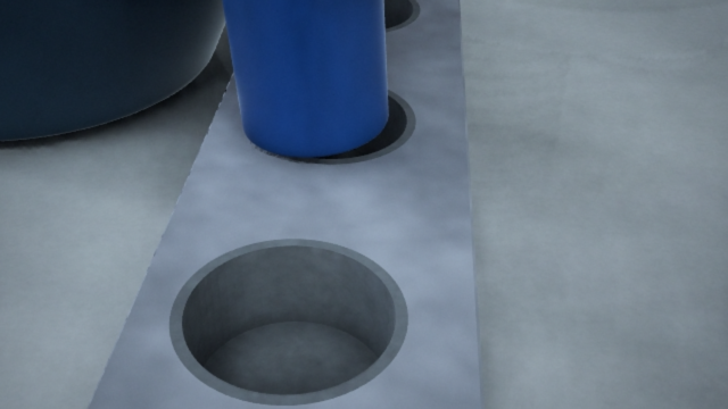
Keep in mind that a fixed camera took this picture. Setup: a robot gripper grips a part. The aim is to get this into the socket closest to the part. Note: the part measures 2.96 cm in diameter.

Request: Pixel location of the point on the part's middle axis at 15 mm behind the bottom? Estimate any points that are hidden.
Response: [309, 52]
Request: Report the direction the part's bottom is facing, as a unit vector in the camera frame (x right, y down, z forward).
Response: [0.05, 0.81, 0.58]
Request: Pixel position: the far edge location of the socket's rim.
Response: [330, 81]
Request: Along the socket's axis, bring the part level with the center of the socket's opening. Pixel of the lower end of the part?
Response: [315, 124]
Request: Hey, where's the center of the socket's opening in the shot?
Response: [330, 117]
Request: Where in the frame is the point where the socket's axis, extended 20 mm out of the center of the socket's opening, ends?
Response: [331, 27]
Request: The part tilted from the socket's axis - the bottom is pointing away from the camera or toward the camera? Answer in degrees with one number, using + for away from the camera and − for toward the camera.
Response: -1
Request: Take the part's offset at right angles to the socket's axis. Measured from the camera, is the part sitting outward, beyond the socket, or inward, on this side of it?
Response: Inward
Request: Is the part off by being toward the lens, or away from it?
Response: Toward the lens, 3.2 mm.
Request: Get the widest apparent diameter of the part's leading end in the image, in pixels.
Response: 146
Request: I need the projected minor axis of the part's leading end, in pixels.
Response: 72
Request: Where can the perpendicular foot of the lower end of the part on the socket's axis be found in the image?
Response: [330, 111]
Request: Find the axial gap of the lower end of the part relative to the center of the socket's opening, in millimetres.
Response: 1.3
